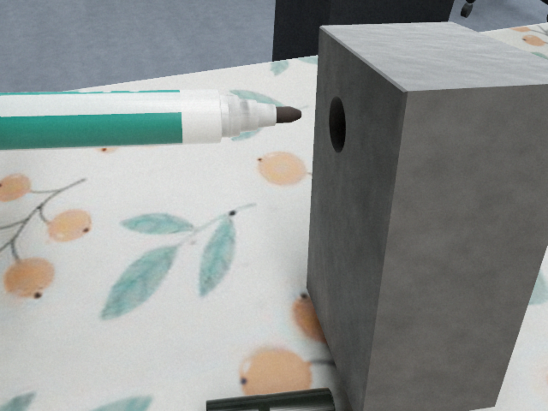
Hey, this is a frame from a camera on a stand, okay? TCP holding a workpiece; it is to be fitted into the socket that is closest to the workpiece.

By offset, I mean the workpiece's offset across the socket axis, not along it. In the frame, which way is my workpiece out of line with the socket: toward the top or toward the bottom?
top
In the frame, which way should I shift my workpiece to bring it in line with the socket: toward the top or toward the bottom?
bottom
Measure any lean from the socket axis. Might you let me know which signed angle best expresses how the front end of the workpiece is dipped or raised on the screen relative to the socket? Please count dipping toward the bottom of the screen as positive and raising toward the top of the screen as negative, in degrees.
+1.6°
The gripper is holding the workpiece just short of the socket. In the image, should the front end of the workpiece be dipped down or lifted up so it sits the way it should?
up
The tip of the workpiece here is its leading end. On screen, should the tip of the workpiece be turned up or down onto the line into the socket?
up
